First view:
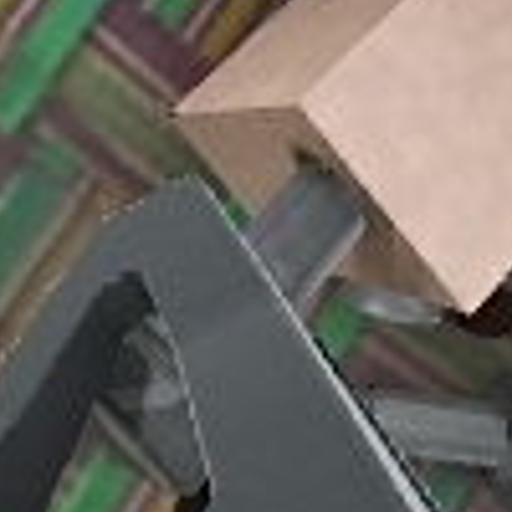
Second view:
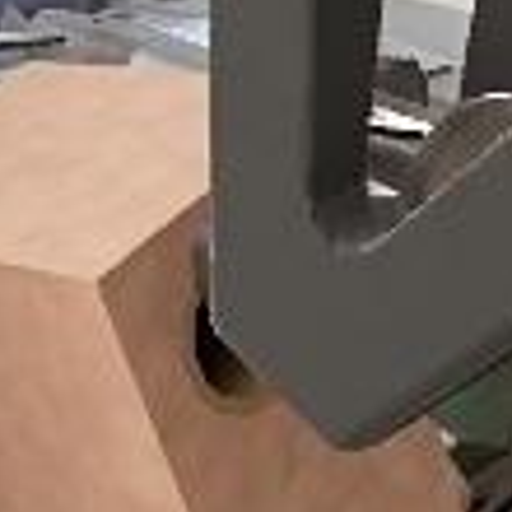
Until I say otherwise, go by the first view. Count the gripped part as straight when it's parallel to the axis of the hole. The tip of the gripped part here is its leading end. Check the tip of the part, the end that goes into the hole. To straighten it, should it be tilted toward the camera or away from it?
Toward the camera
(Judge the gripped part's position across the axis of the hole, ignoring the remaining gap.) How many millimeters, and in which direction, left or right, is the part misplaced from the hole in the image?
1 mm, right
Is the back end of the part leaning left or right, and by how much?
Right, 3.4°
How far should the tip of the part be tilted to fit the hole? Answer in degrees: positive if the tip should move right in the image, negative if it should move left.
+3.4°
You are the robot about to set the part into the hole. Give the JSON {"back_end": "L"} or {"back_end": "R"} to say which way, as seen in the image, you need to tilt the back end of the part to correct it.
{"back_end": "L"}
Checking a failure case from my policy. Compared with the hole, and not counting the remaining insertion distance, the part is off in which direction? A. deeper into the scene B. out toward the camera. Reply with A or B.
B
